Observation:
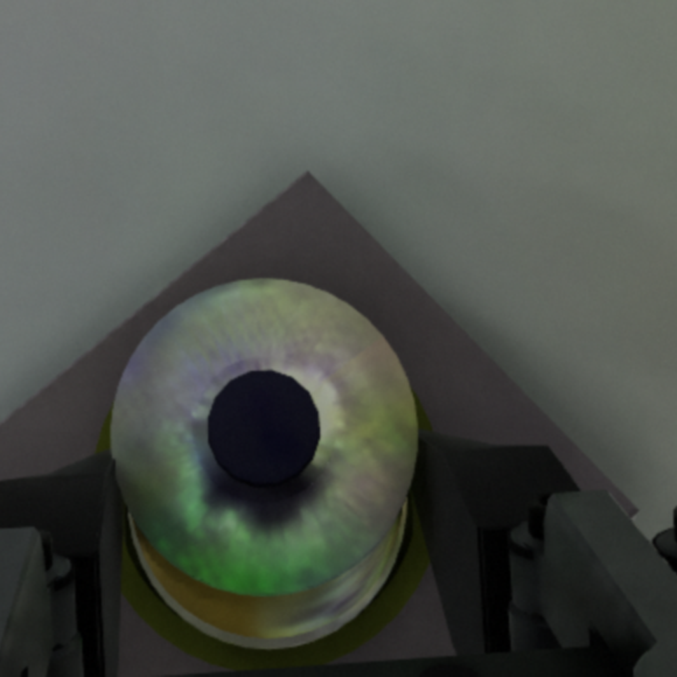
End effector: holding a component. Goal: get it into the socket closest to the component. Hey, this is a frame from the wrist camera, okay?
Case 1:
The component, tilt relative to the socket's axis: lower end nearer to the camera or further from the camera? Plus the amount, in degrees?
0 degrees

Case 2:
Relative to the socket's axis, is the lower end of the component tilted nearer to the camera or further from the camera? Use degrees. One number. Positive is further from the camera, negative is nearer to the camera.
0

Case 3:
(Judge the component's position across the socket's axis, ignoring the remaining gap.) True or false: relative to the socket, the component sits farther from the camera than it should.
False

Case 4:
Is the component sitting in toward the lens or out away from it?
in

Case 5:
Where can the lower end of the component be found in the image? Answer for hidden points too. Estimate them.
[267, 496]

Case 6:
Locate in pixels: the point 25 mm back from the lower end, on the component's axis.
[264, 435]

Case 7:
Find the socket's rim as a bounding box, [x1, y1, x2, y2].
[114, 329, 419, 646]

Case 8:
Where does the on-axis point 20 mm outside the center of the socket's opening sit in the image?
[263, 429]

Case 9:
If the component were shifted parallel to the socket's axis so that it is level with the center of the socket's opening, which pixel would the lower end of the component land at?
[267, 501]

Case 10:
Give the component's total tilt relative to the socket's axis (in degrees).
0 degrees
